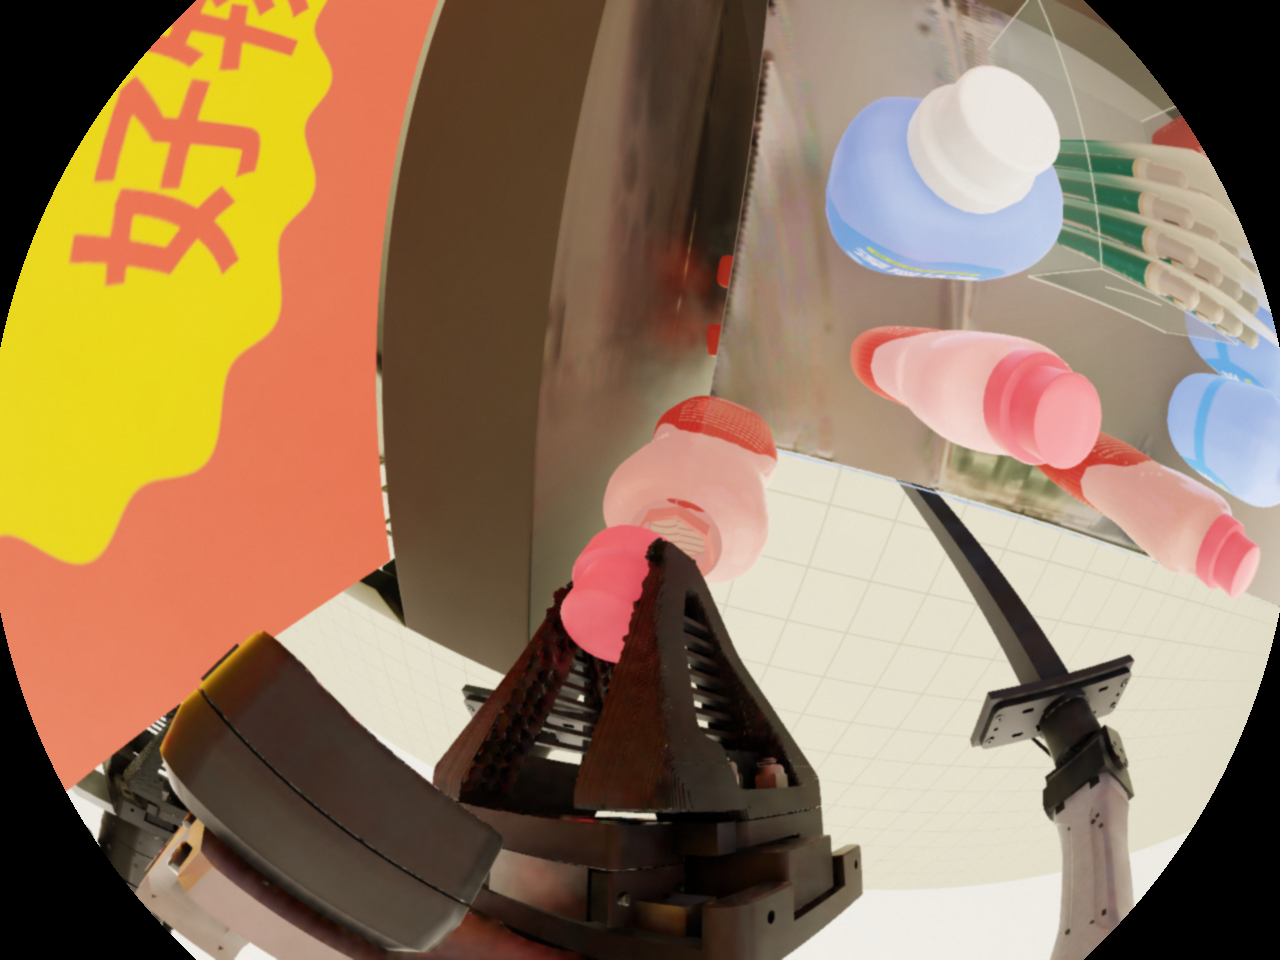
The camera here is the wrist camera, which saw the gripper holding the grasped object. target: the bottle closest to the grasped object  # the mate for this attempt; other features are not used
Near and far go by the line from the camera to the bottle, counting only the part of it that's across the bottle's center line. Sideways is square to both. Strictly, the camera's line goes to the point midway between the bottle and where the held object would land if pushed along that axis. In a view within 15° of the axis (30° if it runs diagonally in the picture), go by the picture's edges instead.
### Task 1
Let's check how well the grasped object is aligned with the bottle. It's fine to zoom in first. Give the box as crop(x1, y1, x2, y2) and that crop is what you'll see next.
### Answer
crop(510, 460, 750, 700)
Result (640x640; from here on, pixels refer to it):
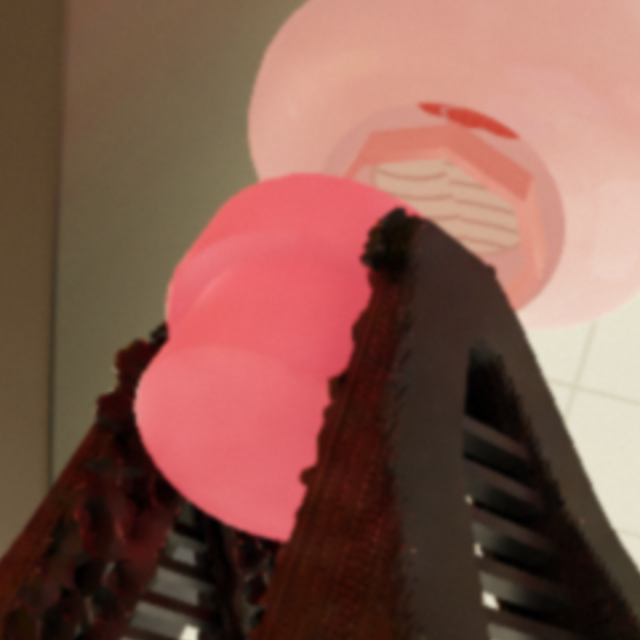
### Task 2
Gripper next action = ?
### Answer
Tilt the grasped object's rear end 5° nearer to the camera, pivoting on its leading end. Shift the grasped object 6.5 mm to the right and 3.3 mm nearer to the camera. Then guide it straight on.
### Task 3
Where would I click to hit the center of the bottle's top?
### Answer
(422, 251)
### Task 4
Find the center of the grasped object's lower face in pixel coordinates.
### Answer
(337, 305)
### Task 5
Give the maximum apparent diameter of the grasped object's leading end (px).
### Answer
301
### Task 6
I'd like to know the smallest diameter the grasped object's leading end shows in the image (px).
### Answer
227
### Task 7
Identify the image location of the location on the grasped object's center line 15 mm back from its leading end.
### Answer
(292, 382)
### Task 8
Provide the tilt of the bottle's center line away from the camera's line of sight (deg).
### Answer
32
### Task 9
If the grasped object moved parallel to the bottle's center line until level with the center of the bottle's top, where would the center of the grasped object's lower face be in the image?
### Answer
(368, 248)
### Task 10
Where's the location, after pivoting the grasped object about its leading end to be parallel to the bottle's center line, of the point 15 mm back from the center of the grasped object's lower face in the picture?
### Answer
(298, 375)
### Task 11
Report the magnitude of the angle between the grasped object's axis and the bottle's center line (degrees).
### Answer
5
